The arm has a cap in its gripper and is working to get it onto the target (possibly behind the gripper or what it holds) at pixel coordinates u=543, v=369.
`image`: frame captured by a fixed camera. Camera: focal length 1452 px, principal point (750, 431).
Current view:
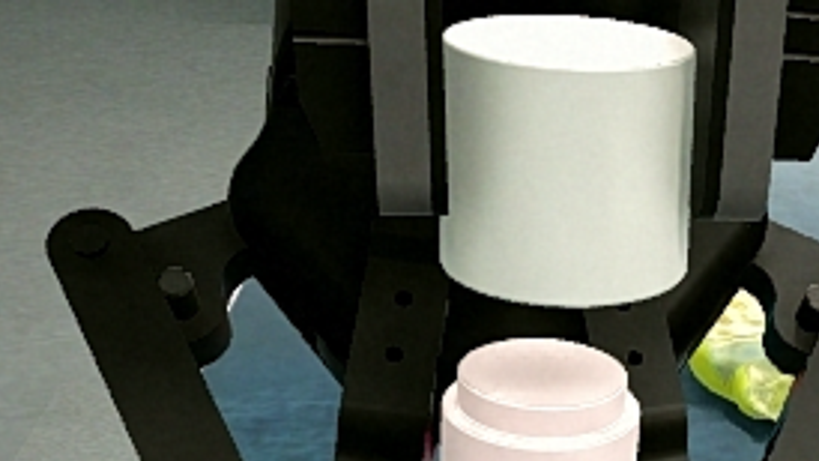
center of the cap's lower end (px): (564, 263)
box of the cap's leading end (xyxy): [440, 223, 686, 308]
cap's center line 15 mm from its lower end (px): (568, 125)
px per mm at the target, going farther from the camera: 3.6
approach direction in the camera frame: [-0.10, 0.89, 0.44]
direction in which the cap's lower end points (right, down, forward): [-0.08, 0.90, 0.44]
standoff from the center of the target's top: 13.2 mm
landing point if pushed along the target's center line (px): (559, 374)
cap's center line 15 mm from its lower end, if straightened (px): (571, 126)
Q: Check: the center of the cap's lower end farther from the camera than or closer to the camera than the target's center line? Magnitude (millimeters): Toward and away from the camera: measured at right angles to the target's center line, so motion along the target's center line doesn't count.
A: 1.0 mm closer
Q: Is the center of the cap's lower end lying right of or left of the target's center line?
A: right
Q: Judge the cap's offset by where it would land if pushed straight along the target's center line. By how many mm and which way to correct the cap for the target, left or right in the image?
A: 1.8 mm left
